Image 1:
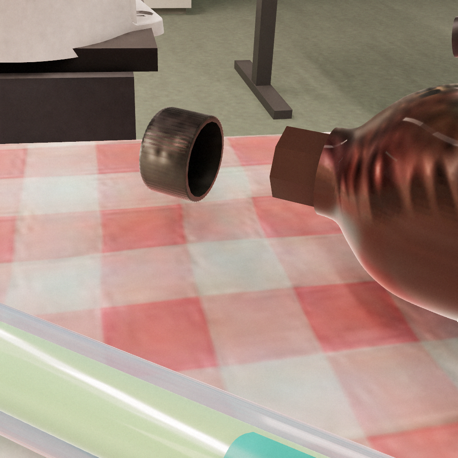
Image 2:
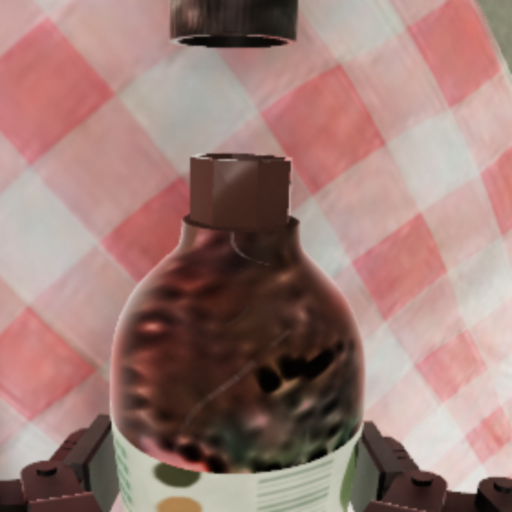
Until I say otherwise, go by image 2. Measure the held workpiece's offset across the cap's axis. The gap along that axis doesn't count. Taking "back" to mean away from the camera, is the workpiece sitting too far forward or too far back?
too far forward

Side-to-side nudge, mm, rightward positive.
-2.6 mm

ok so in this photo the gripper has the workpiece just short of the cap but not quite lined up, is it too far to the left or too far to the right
too far to the right

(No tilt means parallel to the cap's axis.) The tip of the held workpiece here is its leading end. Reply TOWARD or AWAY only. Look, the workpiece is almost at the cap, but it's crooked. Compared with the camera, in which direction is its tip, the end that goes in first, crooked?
AWAY

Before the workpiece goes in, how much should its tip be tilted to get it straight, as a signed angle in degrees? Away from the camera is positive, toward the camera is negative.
-2°

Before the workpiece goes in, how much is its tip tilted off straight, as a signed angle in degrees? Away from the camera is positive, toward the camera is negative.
+2°
